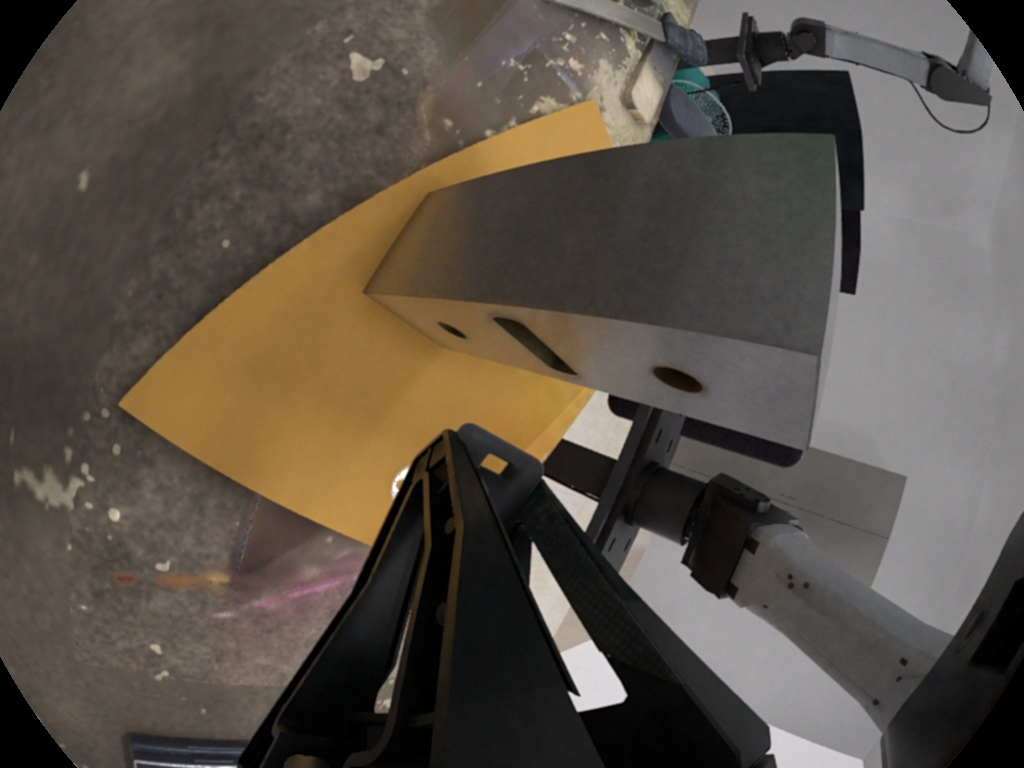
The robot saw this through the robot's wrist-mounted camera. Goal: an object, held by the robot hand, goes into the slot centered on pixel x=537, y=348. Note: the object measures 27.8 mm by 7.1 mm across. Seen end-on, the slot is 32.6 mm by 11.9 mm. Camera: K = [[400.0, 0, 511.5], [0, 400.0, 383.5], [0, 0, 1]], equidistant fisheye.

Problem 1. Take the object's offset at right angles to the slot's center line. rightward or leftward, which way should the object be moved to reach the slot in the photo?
leftward
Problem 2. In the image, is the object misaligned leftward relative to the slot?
No
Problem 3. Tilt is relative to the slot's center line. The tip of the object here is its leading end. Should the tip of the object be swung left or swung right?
It should be swung left.
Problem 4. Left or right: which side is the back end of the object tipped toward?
Left
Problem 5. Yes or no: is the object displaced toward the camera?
Yes
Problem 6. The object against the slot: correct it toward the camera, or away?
away
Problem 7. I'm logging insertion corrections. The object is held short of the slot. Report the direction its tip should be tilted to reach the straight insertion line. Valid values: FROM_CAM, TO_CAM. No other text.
FROM_CAM
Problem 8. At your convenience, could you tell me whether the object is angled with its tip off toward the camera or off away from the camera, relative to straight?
Toward
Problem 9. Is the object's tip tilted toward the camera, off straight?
Yes.
